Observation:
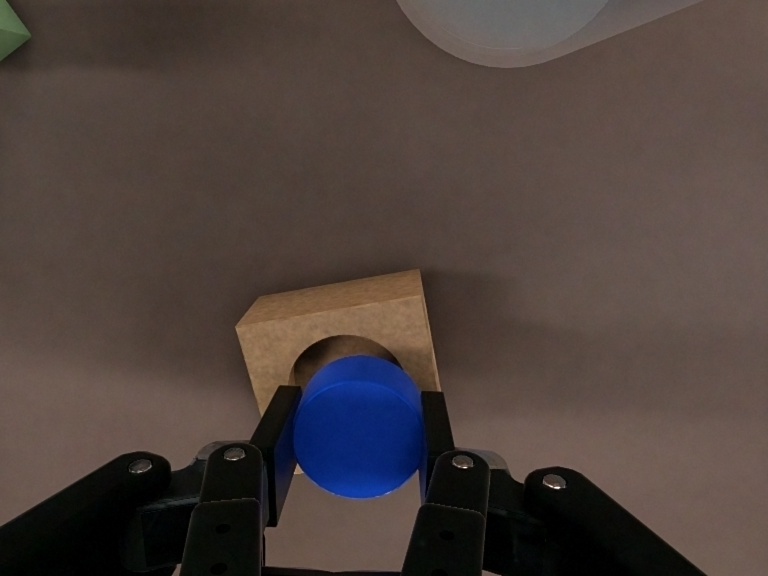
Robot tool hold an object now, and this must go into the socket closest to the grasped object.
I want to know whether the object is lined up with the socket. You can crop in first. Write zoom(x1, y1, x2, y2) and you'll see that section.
zoom(260, 260, 500, 500)
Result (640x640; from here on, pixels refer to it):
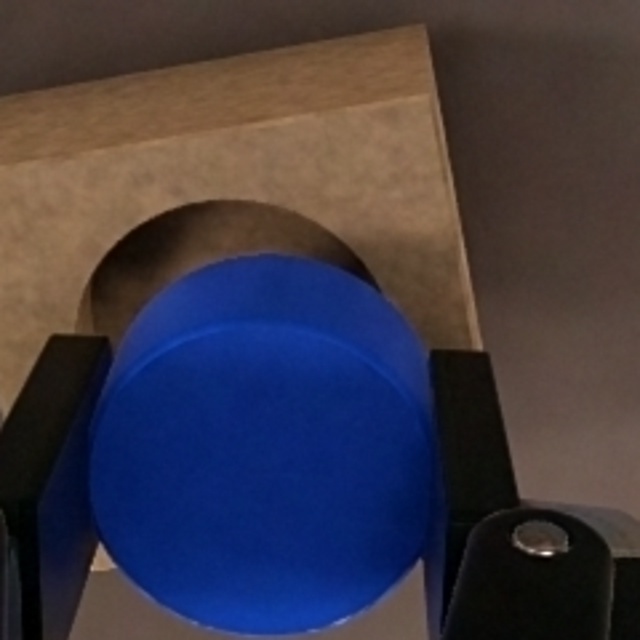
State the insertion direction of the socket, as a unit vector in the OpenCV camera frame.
[0.03, -0.30, 0.95]
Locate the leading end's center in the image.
[272, 407]
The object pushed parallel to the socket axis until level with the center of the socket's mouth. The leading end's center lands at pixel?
[277, 370]
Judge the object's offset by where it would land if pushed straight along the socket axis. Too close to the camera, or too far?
Too far.
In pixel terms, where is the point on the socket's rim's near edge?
[257, 201]
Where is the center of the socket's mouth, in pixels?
[234, 348]
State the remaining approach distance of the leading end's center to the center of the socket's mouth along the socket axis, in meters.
0.009 m
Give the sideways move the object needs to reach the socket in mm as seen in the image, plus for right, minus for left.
-6 mm
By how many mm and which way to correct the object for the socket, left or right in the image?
6 mm left
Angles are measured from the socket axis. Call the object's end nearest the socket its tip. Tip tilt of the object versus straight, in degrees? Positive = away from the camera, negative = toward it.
+2.2°
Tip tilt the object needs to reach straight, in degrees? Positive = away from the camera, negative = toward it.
-2.2°
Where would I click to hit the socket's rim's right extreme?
[392, 373]
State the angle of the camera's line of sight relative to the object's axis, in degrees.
28.3°
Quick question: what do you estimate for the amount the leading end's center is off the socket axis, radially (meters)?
0.006 m
